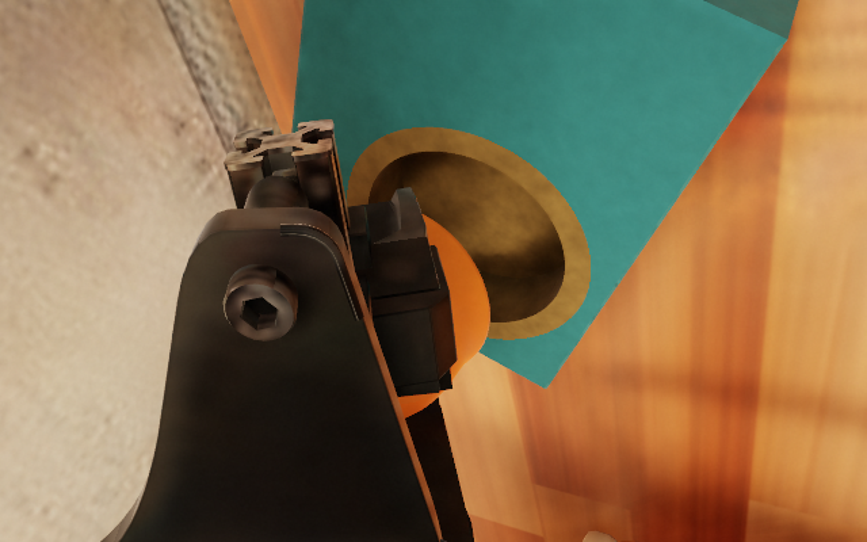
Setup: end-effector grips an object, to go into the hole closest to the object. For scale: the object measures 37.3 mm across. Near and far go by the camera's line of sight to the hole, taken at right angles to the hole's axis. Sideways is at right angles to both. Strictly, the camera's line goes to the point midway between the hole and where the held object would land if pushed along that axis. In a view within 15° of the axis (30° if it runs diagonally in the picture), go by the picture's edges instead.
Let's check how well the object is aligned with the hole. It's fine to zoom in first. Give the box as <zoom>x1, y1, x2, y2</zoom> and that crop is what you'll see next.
<zoom>260, 90, 650, 480</zoom>
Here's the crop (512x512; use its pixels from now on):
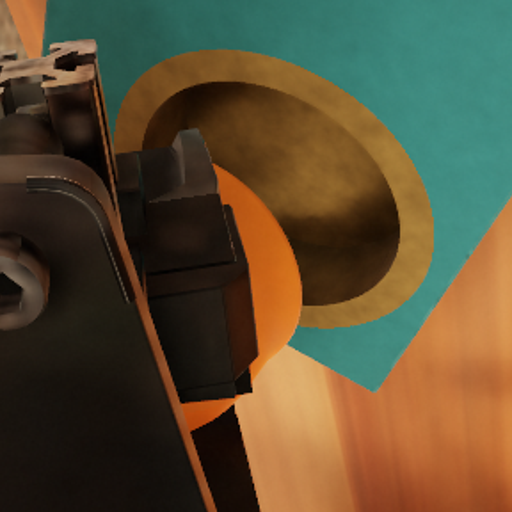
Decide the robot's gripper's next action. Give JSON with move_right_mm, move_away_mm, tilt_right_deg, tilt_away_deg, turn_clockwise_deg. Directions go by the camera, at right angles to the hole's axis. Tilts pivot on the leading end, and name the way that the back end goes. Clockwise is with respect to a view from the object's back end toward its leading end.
{"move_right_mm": 3.2, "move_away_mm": -11.7, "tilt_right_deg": 11, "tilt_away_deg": 7, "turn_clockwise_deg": 0}
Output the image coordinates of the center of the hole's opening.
(264, 202)
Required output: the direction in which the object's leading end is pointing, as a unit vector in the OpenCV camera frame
[0.54, -0.45, 0.72]
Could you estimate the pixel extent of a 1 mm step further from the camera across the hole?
4.6
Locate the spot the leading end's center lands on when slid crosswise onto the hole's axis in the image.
(244, 231)
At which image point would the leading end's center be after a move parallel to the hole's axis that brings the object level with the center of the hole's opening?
(218, 232)
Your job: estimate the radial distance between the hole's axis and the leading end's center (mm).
12 mm
